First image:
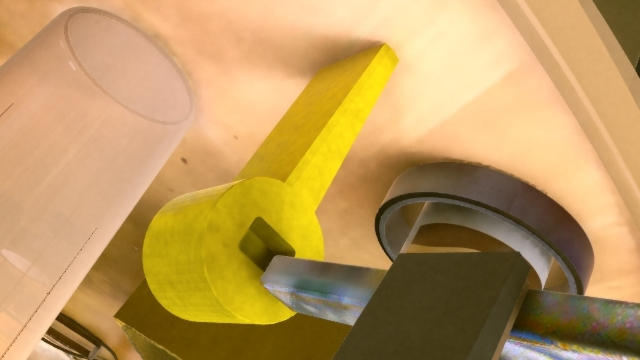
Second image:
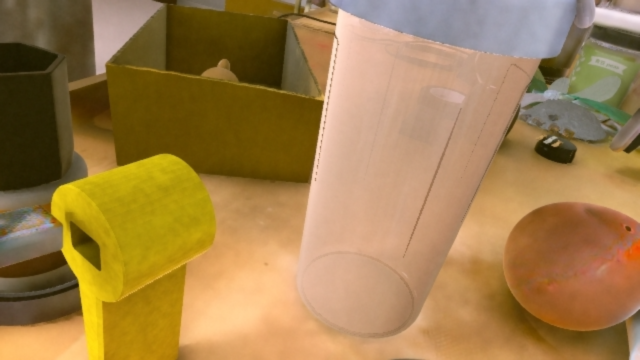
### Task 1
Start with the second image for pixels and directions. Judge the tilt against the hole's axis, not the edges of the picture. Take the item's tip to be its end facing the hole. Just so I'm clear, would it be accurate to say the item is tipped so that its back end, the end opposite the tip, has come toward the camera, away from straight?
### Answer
Yes
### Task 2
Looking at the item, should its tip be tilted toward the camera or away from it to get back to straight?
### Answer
toward
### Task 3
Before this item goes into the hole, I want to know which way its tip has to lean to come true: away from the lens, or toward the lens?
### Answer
Toward the lens
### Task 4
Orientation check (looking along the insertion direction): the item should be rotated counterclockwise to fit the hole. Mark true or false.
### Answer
False
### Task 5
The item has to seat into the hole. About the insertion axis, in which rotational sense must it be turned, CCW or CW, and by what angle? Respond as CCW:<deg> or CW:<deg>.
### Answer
CW:4
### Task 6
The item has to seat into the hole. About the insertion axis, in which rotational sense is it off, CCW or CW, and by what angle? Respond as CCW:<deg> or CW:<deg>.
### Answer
CCW:4
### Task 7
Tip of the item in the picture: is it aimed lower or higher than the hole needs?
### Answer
lower
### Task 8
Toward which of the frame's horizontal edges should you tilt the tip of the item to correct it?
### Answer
Toward the top edge
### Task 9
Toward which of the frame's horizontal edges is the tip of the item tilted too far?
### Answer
Toward the bottom edge
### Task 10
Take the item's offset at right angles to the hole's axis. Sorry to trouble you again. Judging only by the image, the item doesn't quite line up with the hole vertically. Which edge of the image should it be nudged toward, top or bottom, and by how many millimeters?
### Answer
Bottom, 8.6 mm
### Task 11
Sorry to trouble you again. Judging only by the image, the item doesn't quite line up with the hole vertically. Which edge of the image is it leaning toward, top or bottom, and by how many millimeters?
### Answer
Top, 8.6 mm
